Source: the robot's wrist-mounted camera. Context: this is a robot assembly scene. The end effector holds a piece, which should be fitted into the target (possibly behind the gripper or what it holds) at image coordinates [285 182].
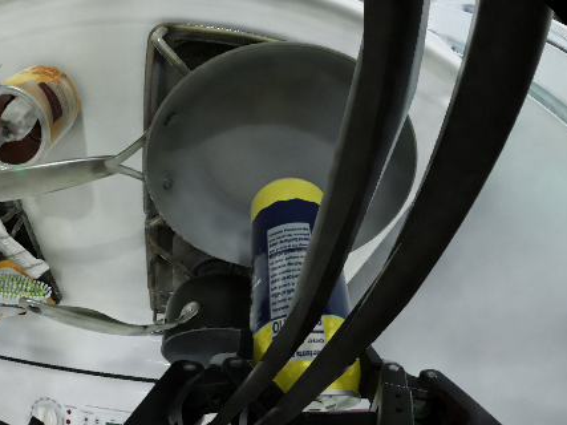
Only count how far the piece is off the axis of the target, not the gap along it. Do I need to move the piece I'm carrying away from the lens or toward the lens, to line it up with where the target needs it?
I need to move it toward the lens.

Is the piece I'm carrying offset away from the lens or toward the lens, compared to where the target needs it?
It's offset away from the lens.
